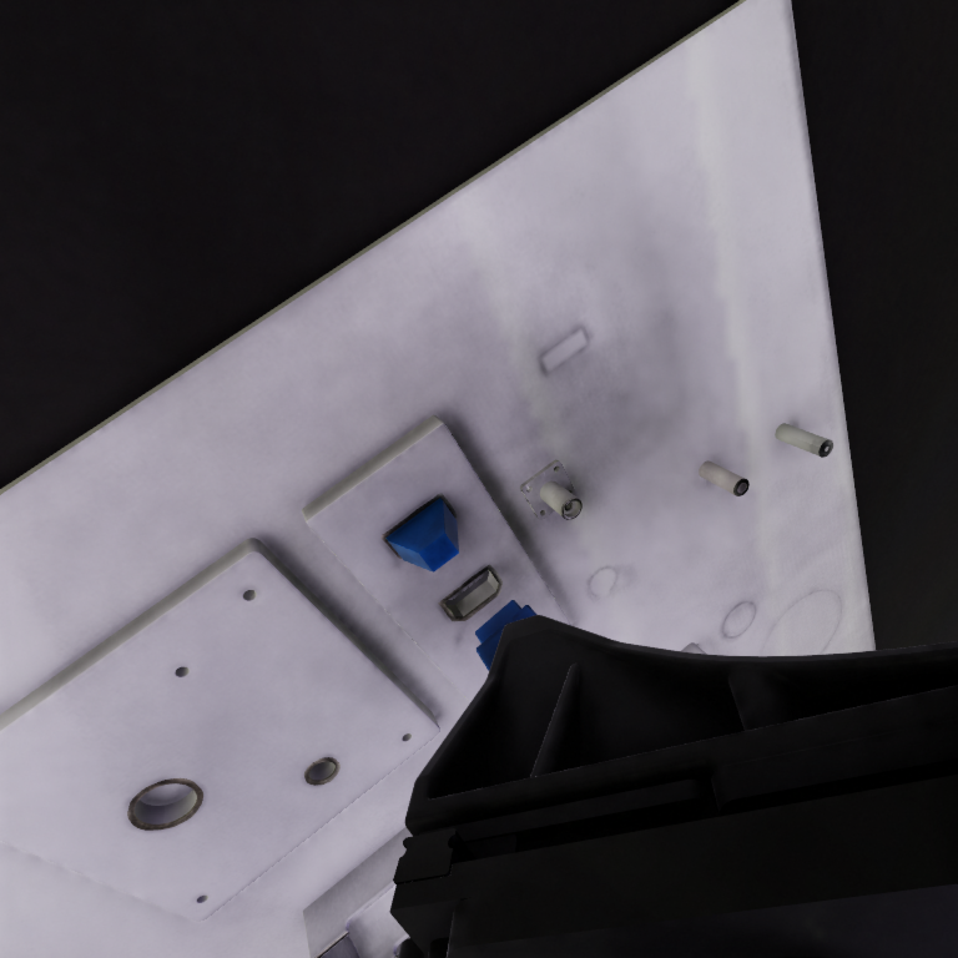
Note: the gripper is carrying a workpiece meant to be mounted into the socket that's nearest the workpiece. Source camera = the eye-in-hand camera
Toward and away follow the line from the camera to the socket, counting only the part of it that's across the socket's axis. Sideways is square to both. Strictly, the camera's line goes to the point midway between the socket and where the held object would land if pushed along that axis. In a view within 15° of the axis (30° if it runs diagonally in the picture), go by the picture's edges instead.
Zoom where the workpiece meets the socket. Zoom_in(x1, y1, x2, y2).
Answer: zoom_in(440, 550, 570, 680)
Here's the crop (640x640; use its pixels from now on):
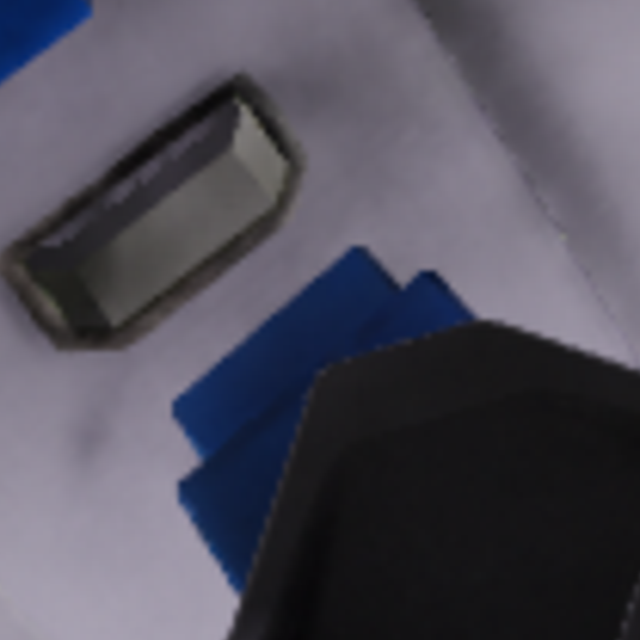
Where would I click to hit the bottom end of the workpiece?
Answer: (297,362)
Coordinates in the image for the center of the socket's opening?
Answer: (164,225)
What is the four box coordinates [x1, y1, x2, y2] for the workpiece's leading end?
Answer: [176, 245, 409, 464]
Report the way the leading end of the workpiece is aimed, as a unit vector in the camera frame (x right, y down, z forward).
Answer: [-0.30, -0.22, 0.93]
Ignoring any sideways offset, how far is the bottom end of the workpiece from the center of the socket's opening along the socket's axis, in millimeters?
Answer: 17.7 mm
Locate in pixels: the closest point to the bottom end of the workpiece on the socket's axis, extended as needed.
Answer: (271,372)
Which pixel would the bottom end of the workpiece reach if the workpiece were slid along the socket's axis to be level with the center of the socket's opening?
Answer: (189,216)
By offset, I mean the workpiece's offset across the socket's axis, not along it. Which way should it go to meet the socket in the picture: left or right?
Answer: Left
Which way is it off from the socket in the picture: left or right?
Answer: Right
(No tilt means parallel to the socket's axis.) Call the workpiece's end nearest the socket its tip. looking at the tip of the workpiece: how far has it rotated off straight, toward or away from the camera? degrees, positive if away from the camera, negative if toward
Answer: +13°
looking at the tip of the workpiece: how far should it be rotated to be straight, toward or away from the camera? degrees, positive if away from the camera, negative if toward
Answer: -13°
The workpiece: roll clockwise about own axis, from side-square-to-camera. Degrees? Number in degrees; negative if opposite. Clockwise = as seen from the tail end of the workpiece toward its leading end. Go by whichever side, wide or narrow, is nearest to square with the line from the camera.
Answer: -4
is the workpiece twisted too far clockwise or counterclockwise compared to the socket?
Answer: counterclockwise
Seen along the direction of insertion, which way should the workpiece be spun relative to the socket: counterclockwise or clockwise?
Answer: It should be spun clockwise.
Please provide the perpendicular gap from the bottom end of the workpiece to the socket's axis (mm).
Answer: 2.0 mm
